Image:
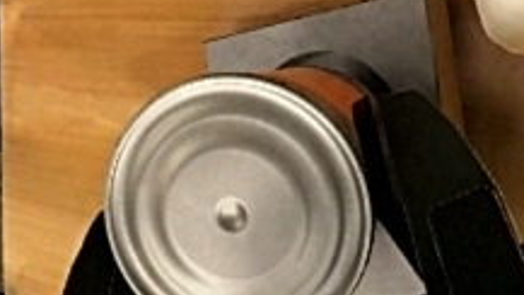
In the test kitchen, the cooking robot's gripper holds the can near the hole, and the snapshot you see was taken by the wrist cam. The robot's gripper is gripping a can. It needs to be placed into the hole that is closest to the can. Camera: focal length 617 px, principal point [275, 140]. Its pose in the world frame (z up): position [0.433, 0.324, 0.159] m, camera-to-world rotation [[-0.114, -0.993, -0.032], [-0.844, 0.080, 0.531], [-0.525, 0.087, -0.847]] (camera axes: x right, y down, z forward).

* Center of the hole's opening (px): [320, 142]
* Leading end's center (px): [307, 154]
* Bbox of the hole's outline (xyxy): [245, 50, 407, 231]
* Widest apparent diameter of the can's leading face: 176 px
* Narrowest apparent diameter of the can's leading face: 169 px
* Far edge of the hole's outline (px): [247, 157]
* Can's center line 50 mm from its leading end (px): [250, 200]
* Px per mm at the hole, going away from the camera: 3.4
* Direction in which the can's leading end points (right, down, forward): [0.25, -0.13, 0.96]
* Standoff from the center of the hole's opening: 9 mm
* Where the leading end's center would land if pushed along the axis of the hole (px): [325, 150]
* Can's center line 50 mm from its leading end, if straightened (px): [173, 183]
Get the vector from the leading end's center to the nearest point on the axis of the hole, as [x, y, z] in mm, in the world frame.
[2.2, 1.1, 0.0]
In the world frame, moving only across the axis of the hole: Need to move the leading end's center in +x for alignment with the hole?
Yes
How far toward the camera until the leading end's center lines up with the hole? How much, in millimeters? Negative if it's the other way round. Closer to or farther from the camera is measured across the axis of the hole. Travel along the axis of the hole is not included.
-1
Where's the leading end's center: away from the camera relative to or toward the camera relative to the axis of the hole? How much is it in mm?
Toward, 1 mm
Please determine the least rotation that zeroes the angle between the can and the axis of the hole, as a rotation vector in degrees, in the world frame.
[-17, 4, 0]
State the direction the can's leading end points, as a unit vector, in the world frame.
[0.08, 0.29, -0.95]
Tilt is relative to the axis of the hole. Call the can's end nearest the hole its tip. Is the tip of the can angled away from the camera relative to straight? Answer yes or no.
yes
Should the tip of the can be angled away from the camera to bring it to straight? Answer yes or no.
no
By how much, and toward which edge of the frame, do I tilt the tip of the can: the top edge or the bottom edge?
6.1° toward the bottom edge
